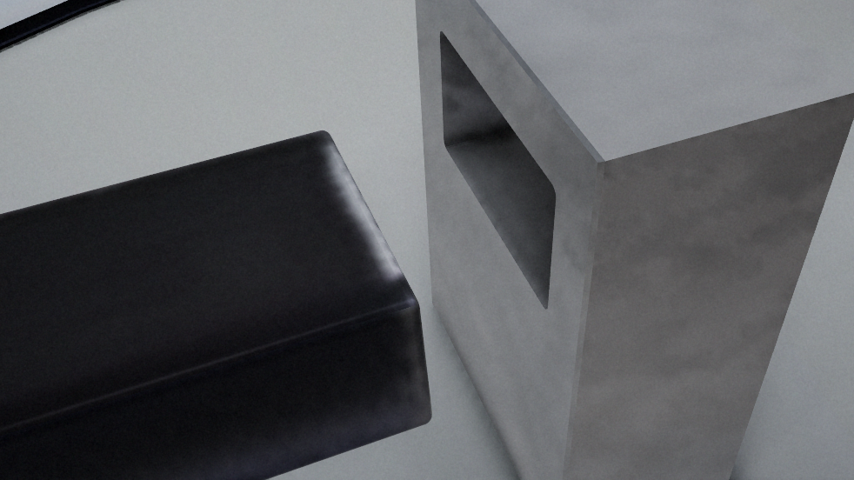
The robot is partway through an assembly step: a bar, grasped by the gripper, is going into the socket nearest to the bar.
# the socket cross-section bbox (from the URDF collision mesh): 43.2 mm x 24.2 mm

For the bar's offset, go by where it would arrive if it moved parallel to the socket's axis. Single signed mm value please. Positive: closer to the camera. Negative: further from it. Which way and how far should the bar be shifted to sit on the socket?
-9.9
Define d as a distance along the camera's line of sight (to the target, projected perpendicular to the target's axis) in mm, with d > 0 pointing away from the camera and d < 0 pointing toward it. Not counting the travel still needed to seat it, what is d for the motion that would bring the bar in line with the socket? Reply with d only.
9.9
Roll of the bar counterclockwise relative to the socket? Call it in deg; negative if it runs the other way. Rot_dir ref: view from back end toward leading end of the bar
4
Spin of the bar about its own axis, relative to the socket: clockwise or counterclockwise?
Counterclockwise
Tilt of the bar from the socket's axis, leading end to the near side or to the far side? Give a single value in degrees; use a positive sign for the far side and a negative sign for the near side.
0
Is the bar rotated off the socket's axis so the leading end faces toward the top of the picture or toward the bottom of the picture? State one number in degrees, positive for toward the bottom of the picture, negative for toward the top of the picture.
-1
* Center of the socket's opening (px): (491, 164)
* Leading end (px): (378, 265)
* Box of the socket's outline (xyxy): [439, 27, 556, 313]
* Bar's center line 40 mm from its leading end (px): (83, 354)
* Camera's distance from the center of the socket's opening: 14.3 cm
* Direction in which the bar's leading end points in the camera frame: [0.93, -0.28, 0.23]
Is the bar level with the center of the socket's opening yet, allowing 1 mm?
No
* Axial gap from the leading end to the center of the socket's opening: 22.8 mm
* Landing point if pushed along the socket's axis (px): (528, 222)
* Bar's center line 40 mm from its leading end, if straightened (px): (82, 350)
